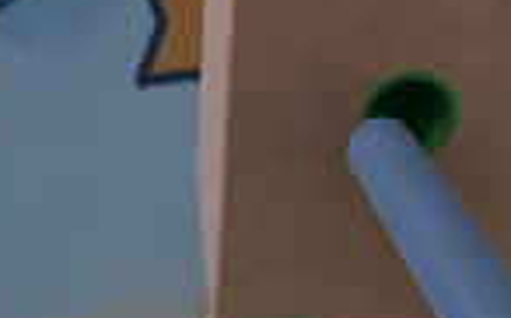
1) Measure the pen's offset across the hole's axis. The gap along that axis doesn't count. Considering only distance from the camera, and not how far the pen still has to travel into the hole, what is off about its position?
It is too close to the camera
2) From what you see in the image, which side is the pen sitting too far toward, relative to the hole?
The left
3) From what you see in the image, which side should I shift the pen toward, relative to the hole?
The right
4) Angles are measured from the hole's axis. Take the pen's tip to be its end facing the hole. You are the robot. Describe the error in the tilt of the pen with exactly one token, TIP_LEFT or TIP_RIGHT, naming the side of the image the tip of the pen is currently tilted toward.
TIP_LEFT
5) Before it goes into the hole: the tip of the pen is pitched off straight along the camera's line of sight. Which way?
Toward the lens
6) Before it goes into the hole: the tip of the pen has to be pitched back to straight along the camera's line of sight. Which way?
Away from the lens
